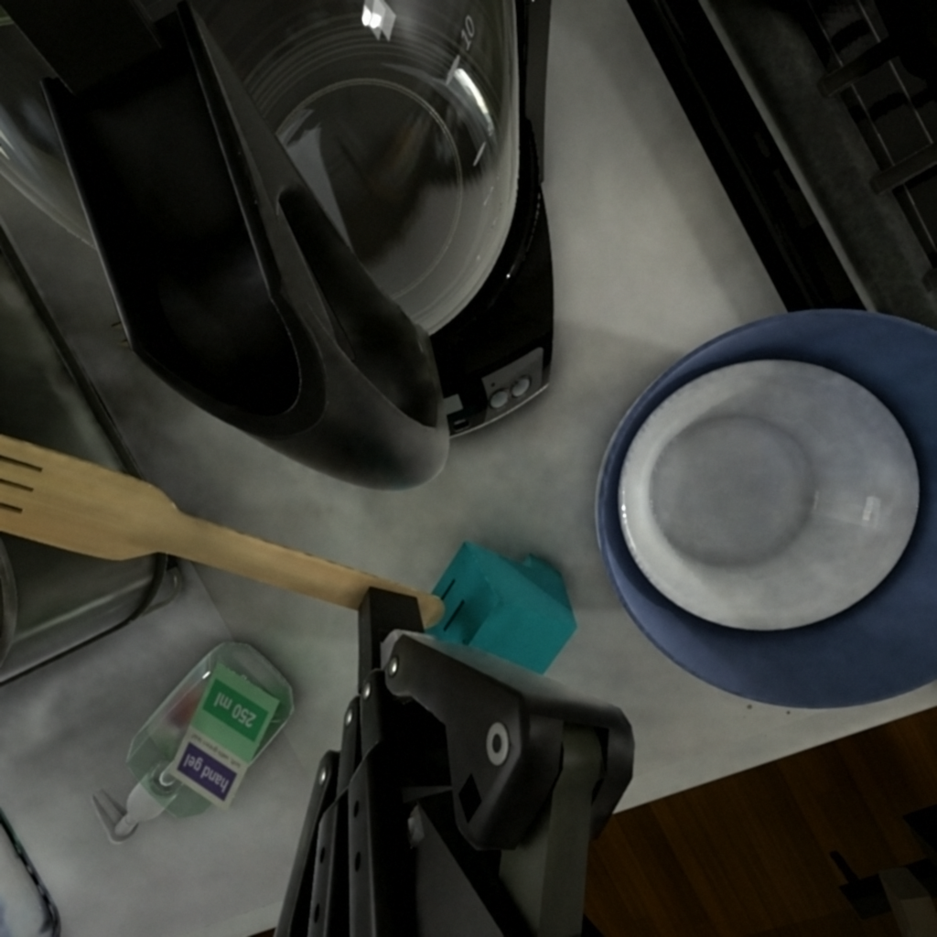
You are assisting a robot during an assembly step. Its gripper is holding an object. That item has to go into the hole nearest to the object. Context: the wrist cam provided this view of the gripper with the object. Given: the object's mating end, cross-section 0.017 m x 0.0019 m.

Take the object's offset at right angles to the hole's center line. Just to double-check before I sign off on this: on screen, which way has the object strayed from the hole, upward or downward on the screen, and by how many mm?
Downward, 2.1 mm
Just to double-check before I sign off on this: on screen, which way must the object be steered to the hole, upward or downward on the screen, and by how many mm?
Upward, 2.1 mm
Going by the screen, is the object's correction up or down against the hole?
The correction is up on the screen.
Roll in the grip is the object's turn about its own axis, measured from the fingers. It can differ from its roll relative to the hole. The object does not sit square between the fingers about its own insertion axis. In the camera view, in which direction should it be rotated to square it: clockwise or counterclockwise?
Clockwise
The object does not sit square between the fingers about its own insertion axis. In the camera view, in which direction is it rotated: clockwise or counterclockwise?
Counterclockwise
